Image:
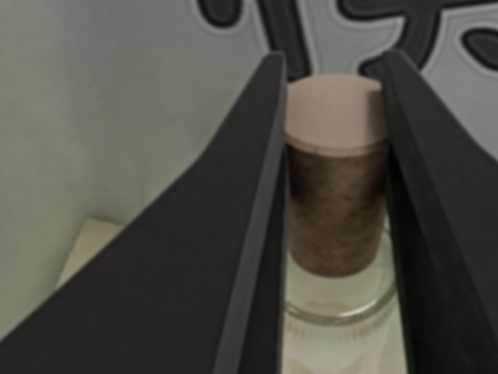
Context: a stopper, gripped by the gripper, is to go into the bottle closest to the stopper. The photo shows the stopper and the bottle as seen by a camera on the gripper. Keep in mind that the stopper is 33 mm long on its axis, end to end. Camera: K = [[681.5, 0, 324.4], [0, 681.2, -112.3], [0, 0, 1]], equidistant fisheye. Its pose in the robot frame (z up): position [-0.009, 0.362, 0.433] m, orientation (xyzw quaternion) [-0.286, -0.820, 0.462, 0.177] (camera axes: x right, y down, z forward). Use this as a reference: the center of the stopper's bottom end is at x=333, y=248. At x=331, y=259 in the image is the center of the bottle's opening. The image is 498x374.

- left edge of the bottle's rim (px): x=273, y=254
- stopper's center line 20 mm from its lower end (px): x=336, y=170
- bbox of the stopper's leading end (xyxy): [288, 218, 378, 281]
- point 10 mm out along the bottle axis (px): x=333, y=234
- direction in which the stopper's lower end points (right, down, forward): [-0.02, 0.96, 0.29]
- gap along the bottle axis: 3 mm
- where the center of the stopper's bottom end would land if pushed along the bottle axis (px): x=332, y=255
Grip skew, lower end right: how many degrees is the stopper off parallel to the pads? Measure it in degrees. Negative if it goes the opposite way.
-2.4
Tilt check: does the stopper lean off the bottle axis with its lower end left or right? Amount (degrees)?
1.3° right
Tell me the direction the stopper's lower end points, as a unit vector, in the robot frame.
[0.15, 0.19, -0.97]
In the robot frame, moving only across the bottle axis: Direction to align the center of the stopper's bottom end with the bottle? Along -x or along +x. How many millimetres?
1 mm +x
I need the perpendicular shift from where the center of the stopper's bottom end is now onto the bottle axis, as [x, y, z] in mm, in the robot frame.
[0.7, 0.5, 0.0]
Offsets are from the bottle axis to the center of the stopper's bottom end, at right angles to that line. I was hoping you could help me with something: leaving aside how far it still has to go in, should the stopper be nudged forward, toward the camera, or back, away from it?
forward
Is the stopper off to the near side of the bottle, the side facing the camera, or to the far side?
far
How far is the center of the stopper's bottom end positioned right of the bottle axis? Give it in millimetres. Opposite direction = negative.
0
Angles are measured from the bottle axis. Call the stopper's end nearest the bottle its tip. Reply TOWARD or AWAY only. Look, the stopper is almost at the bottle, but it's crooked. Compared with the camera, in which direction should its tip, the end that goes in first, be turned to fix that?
AWAY
